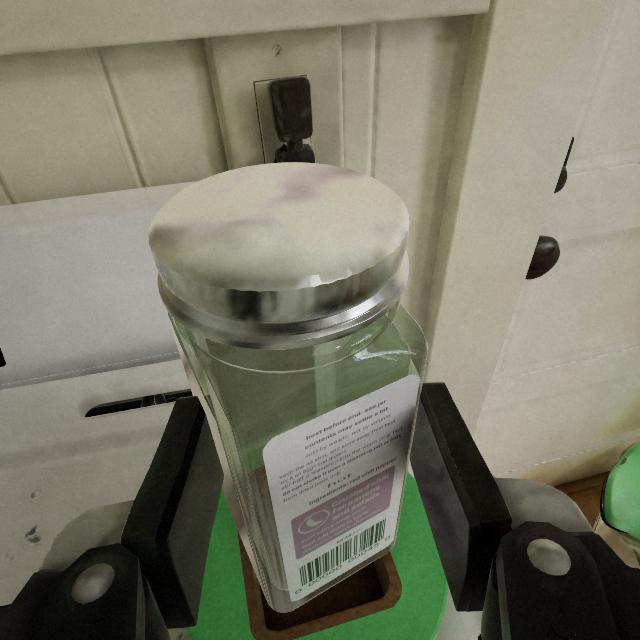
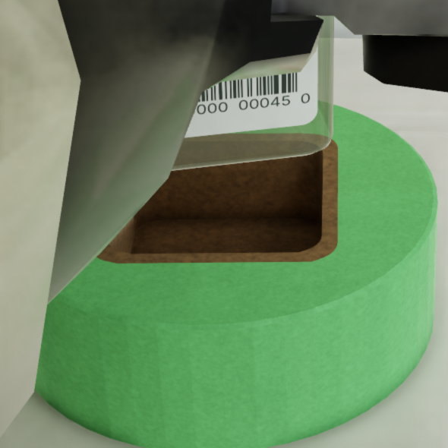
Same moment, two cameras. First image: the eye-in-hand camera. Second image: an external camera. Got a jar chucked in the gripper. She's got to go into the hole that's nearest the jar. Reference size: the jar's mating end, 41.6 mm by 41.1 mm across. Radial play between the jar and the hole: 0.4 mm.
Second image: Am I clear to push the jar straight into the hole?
Not yet. Turn the jar 14° clockwise, as seen from its top. Then guide it straight in.
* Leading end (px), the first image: (309, 521)
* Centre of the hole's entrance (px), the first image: (313, 545)
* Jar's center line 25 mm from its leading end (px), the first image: (304, 478)
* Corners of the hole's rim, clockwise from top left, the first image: (242, 503), (352, 474), (395, 594), (262, 636)
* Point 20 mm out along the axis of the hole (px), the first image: (309, 518)
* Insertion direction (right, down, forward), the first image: [0.04, 0.74, 0.67]
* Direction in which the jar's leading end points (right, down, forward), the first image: [0.03, 0.76, 0.65]
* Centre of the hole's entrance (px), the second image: (220, 193)
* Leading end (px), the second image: (214, 118)
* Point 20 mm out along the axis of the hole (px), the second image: (215, 109)
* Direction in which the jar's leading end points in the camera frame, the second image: [-0.02, 0.87, 0.50]
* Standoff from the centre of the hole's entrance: 17.7 mm
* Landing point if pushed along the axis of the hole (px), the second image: (218, 193)
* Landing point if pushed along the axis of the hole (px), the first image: (312, 545)
